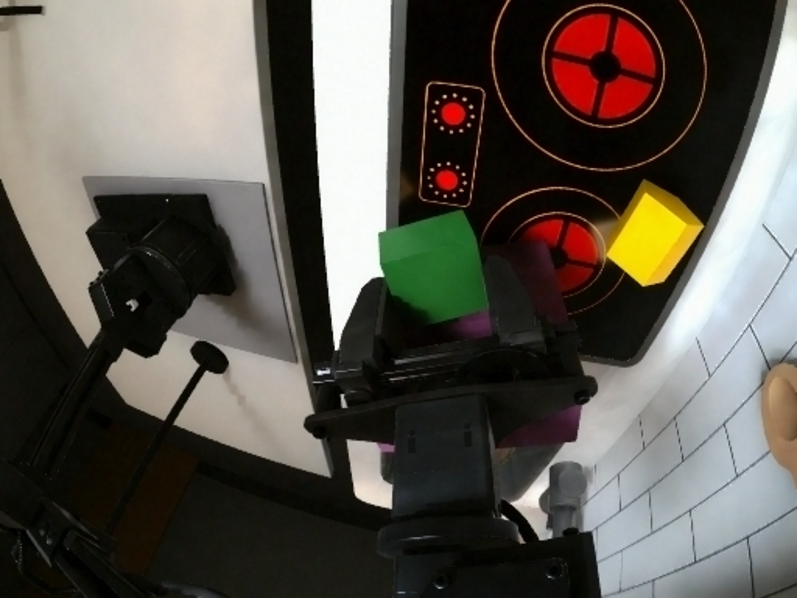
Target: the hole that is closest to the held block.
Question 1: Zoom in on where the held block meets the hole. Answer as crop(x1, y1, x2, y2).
crop(330, 170, 580, 420)
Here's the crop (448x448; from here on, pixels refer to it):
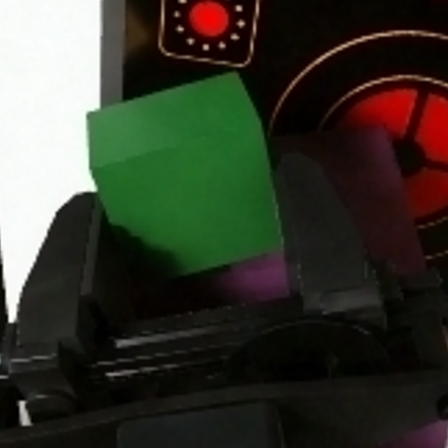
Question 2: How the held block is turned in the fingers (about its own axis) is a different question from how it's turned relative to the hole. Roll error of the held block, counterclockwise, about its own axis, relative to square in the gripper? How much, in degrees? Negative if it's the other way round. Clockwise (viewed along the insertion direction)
+7
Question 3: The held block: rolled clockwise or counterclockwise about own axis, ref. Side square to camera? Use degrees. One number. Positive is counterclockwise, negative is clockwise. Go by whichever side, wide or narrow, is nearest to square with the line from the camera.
-1
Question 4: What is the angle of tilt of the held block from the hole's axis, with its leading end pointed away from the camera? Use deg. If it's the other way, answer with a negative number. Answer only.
0
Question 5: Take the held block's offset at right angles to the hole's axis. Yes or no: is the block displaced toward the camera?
No
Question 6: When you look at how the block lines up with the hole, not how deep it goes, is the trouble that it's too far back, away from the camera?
Yes
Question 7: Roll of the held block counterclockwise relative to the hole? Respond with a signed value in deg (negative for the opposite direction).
+12
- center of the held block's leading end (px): (201, 236)
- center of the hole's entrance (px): (200, 318)
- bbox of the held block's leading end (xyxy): [126, 188, 285, 288]
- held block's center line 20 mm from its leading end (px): (184, 173)
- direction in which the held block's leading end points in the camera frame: [0.28, 0.75, 0.60]
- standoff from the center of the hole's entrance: 7.2 mm
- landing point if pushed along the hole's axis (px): (206, 256)
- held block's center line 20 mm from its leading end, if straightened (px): (185, 173)
